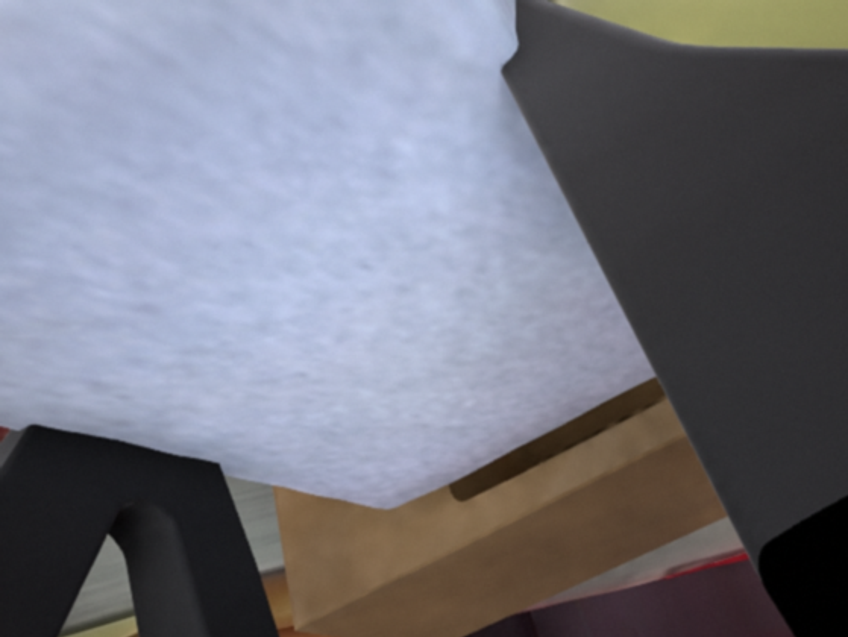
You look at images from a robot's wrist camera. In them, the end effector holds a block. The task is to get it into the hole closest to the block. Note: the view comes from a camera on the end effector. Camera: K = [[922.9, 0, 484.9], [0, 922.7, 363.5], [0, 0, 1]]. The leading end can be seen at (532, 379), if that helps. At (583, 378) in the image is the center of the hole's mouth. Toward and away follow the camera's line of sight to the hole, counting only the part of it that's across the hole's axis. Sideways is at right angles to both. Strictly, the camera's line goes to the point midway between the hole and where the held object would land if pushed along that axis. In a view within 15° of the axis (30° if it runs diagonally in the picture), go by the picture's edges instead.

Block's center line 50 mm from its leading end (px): (300, 241)
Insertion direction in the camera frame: [0.53, 0.33, 0.78]
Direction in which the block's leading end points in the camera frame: [0.43, 0.24, 0.87]
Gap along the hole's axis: 16.0 mm
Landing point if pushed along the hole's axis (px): (586, 414)
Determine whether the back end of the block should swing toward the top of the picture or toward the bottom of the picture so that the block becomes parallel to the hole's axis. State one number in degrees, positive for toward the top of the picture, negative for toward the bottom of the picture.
1
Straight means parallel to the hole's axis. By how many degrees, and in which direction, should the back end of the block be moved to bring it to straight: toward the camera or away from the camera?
9°, away from the camera
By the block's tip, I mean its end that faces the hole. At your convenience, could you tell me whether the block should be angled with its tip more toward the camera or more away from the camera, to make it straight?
Toward
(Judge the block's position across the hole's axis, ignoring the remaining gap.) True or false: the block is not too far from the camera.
True
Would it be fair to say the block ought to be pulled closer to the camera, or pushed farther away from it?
pushed
